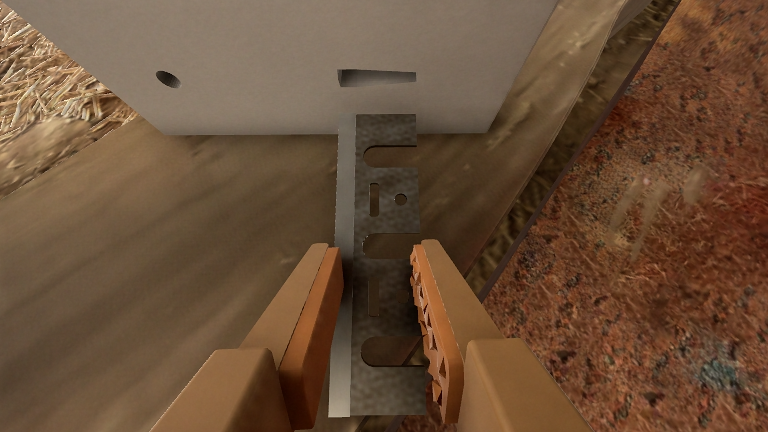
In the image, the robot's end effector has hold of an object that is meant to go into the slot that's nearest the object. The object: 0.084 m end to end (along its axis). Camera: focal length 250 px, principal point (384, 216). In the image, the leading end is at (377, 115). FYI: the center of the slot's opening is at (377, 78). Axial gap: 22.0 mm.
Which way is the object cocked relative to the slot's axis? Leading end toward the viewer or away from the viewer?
Toward

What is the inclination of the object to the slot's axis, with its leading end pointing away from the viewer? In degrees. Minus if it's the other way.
-10

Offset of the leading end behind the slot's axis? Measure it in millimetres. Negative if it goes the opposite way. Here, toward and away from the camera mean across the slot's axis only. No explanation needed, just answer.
-4

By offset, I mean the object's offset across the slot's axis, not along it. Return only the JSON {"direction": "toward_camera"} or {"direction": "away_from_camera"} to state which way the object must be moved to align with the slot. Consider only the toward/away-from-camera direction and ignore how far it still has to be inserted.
{"direction": "away_from_camera"}
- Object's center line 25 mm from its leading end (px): (377, 189)
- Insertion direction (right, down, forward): [0.00, -0.93, 0.37]
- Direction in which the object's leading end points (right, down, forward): [-0.01, -0.98, 0.21]
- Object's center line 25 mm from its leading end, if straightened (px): (376, 183)
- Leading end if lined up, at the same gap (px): (377, 125)
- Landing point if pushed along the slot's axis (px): (377, 67)
